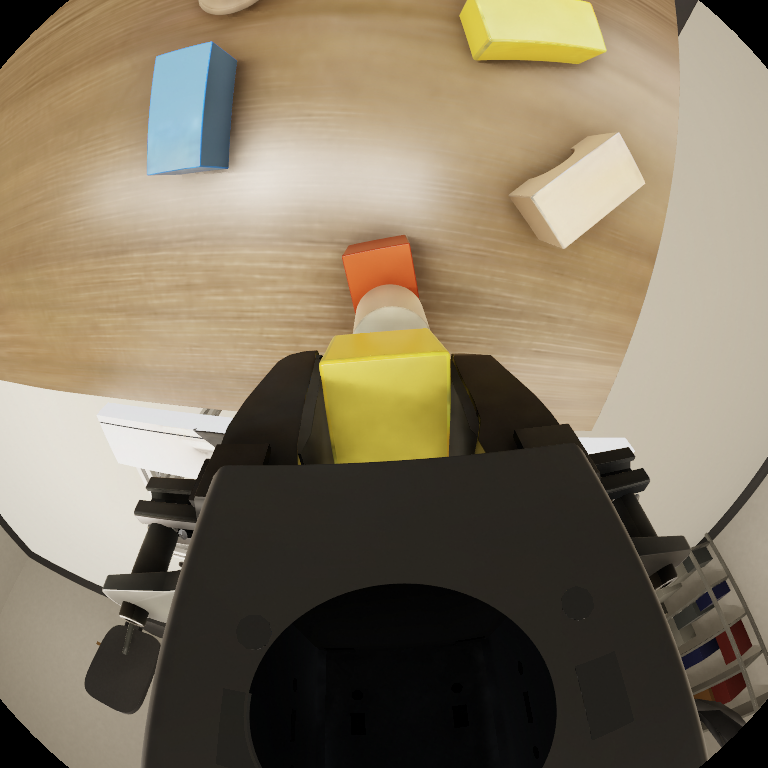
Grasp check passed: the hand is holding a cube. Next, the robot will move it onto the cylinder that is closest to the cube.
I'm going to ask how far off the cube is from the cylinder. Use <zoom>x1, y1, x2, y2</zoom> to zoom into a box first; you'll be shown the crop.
<zoom>280, 300, 540, 560</zoom>
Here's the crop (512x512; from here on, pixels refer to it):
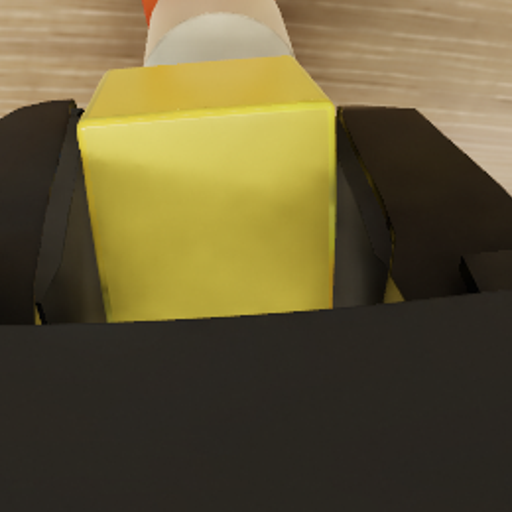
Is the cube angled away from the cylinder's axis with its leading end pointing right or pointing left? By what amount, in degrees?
2° left
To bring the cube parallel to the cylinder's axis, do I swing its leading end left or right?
Right
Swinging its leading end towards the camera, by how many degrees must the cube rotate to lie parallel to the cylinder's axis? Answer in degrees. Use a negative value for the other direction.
12
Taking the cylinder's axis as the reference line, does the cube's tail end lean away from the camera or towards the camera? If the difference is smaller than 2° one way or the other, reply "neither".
Towards
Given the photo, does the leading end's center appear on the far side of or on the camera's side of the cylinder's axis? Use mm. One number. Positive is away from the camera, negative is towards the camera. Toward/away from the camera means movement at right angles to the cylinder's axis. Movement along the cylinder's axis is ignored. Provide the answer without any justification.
0.5
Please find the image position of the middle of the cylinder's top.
(220, 89)
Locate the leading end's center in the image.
(206, 152)
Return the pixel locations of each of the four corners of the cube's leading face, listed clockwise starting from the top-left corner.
(102, 69), (295, 54), (301, 228), (124, 243)
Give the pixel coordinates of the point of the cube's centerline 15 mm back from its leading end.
(209, 187)
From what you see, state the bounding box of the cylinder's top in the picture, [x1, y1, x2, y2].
[140, 14, 300, 158]
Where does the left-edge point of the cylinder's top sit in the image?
(140, 94)
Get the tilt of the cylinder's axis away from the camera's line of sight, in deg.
25
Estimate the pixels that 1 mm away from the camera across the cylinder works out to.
4.9
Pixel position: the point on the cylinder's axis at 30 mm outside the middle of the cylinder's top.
(227, 177)
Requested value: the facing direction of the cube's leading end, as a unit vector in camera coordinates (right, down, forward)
[-0.03, -0.33, 0.94]
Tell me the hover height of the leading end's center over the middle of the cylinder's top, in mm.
21.6
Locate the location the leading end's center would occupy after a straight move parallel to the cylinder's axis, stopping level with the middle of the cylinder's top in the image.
(204, 93)
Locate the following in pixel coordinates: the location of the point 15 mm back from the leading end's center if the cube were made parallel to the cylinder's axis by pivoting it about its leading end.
(207, 208)
